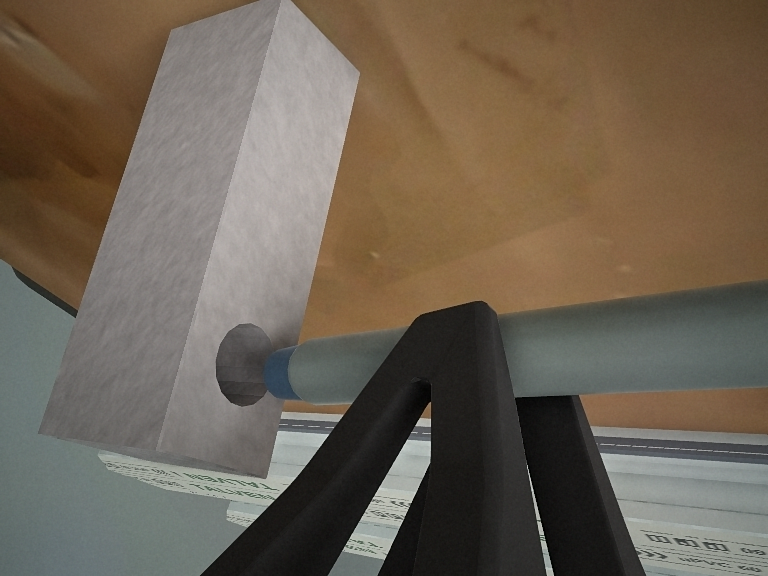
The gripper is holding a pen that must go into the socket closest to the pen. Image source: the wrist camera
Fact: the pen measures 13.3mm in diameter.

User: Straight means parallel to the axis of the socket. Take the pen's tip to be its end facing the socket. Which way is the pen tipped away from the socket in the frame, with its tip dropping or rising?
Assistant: dropping
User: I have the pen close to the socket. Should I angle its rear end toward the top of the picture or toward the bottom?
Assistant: Bottom
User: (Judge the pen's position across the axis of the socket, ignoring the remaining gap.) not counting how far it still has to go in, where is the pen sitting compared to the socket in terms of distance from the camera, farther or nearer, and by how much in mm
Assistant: farther, 2 mm
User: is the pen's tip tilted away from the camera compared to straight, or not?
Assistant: yes
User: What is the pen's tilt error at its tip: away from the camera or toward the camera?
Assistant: The tip is off by 11° away from the camera.
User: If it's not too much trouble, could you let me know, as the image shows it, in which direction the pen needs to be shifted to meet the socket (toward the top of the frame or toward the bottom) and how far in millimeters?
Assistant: Toward the top of the frame, 2 mm
